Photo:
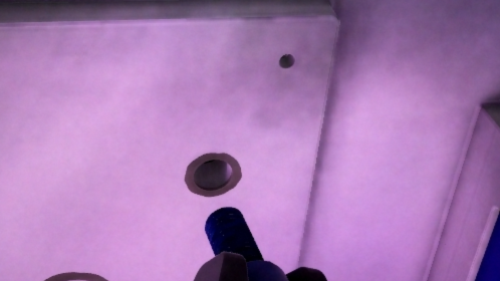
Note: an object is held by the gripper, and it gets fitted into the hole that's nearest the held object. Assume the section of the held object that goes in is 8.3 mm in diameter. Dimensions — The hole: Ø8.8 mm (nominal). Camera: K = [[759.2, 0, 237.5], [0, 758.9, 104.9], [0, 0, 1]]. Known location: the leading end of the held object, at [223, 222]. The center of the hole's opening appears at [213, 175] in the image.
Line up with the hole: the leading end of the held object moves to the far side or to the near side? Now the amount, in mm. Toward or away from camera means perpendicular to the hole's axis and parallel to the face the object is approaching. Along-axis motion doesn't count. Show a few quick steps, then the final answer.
Leading end at [223, 222], hole at [213, 175]
Gap along the axis ≈ 19.2 mm
Pushed straight in, it lands at [207, 162]
Its miss has a component of 13.5 px to the near side
Scale that way ≈ 3.45 px/mm
Offset = 13.5 / 3.45 = 3.9 mm
Answer: Far side, 3.9 mm
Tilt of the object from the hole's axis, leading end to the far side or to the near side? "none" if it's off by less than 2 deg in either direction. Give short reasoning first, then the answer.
Leading end at [223, 222]
10 mm back along its center line: [235, 252]
If it were straight, that would be at [233, 258]
The difference has a component of 4.4 px to the near side
At about 3.68 px/mm, that's 4.4 / 3.68 = 1.2 mm
Its tail end leans asin(1.2 / 10) = 7° that way, so its leading end points to the far side
Answer: Far side
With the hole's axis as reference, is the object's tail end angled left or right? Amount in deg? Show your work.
Leading end at [223, 222]
10 mm back along its center line: [235, 252]
If it were straight, that would be at [233, 258]
The difference has a component of 3.6 px right
At about 5.31 px/mm, that's 3.6 / 5.31 = 0.7 mm
Its tail end leans asin(0.7 / 10) = 4° that way, so its leading end points left
Answer: Right, 4 deg
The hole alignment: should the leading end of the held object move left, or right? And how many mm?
Right, 0.5 mm
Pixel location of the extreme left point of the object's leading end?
[204, 228]
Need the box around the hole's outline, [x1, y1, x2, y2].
[193, 159, 232, 190]
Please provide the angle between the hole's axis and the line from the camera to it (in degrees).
41 deg
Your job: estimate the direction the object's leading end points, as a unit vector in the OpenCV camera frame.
[-0.25, -0.44, 0.86]
